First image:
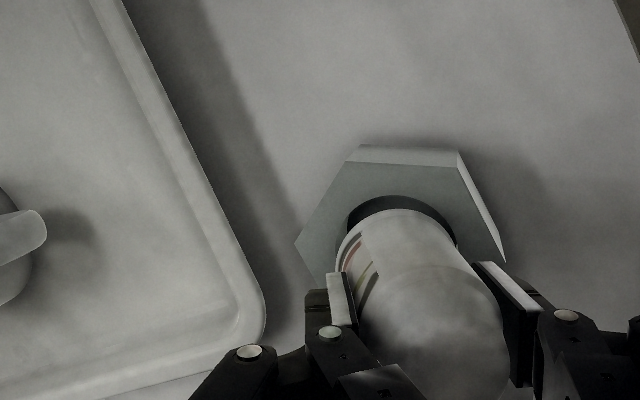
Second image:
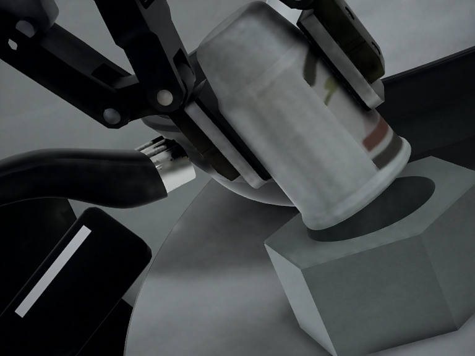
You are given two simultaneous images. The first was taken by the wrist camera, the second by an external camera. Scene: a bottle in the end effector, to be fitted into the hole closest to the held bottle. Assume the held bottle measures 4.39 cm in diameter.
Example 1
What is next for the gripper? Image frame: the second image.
Tilt the bottle's rear end 16.5° right, pivoting on its leading end. Shift the bottle 1.9 mm closer to the camera. Then guide it straight in.

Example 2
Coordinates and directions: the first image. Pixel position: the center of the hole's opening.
[395, 254]

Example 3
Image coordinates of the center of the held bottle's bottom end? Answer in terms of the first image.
[395, 266]

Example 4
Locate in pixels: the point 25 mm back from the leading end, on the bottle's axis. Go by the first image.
[410, 295]

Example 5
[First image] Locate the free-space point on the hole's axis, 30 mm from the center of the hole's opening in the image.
[385, 289]

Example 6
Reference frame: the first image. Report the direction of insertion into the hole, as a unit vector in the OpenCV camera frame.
[0.24, -0.28, 0.93]

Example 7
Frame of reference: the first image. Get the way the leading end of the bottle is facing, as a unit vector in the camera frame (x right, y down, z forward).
[-0.04, -0.24, 0.97]

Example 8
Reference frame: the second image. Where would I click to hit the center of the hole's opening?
[370, 208]

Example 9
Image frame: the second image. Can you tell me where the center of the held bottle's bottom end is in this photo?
[359, 187]

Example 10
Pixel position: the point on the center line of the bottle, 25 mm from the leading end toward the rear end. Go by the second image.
[313, 131]

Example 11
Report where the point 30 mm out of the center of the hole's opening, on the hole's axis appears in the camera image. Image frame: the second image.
[337, 127]

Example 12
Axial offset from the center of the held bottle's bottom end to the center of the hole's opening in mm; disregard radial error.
7.5 mm

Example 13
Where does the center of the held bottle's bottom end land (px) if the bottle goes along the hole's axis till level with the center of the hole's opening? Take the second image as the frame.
[367, 206]

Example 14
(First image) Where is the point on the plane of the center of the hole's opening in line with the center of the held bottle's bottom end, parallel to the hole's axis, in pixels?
[397, 258]

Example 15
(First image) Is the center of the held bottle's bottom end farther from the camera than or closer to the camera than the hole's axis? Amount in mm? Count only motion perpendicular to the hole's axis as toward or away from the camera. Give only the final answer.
1.5 mm farther

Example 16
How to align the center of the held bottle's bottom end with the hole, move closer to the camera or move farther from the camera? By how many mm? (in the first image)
1.5 mm closer
